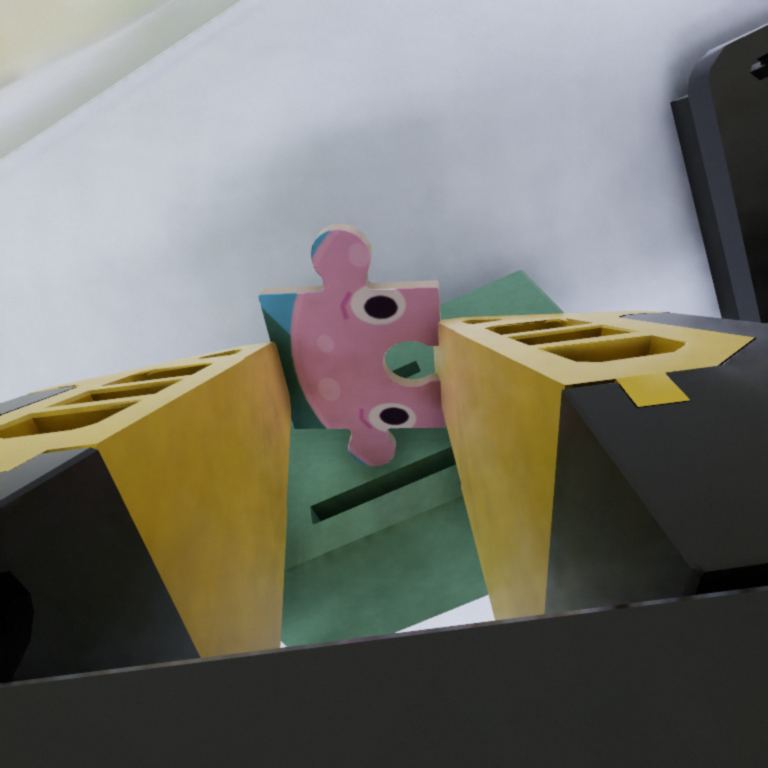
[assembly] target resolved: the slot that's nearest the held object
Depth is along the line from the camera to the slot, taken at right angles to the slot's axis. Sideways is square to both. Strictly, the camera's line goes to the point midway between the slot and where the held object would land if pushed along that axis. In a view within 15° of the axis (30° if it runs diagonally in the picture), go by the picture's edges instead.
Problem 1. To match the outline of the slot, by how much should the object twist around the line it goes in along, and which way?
Anticlockwise, 17°.
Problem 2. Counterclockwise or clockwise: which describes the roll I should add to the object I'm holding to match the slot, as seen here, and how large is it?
Counterclockwise, 17°.
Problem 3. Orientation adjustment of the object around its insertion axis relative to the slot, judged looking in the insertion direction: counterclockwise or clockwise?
counterclockwise
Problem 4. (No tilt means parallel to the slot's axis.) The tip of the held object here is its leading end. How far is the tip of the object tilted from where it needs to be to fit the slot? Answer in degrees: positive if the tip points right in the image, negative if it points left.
-14°
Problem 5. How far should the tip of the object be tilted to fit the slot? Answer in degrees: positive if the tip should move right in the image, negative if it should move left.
+14°
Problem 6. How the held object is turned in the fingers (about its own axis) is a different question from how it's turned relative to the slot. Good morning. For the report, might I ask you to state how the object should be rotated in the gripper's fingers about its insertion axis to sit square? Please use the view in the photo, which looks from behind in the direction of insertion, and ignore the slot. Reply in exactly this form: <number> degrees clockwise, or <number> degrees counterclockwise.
10 degrees counterclockwise
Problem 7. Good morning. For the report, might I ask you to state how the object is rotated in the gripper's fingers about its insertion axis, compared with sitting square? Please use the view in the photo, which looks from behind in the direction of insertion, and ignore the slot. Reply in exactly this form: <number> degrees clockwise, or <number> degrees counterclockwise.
10 degrees clockwise
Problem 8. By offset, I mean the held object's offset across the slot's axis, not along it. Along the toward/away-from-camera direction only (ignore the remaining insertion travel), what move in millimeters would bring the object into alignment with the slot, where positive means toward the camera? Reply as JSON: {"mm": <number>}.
{"mm": 4}
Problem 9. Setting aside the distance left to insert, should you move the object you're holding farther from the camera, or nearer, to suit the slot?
Nearer
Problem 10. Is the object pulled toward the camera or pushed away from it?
pushed
